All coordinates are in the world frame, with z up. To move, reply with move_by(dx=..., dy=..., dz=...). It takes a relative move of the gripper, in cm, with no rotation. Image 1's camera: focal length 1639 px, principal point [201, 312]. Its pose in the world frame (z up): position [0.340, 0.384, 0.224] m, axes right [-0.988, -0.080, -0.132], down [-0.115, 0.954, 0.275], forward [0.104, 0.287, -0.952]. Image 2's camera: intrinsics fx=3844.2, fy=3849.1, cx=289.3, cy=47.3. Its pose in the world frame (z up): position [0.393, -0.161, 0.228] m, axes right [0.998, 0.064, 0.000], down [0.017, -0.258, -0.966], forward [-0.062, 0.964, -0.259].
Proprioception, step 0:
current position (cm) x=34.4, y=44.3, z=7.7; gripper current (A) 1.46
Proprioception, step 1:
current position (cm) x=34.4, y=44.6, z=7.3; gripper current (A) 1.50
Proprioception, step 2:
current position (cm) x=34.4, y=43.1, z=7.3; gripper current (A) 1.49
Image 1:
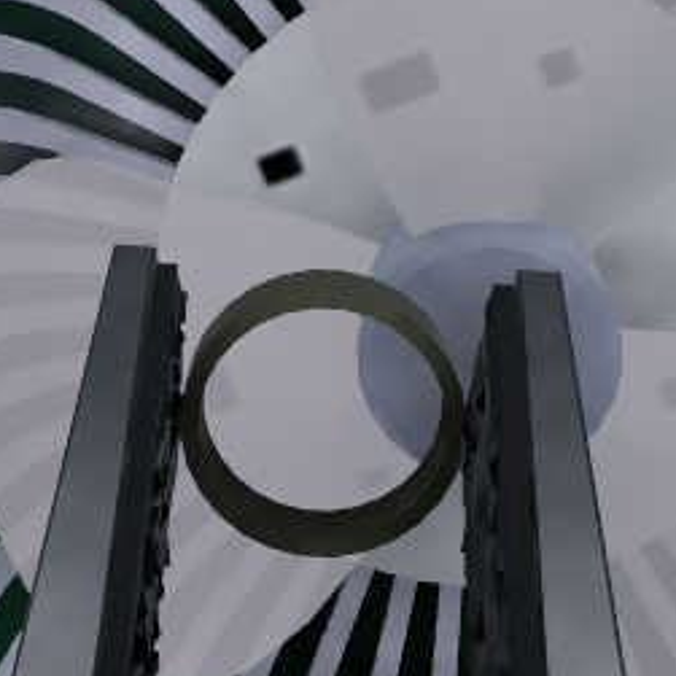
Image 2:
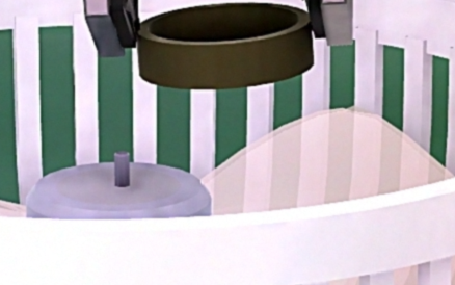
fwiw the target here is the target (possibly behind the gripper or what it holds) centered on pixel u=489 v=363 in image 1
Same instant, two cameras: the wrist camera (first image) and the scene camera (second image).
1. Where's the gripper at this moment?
x=34.4, y=43.1, z=7.3

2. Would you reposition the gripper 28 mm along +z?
move_by(dx=0.0, dy=0.0, dz=2.8)

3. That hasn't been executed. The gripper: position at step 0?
x=34.4, y=44.3, z=7.7
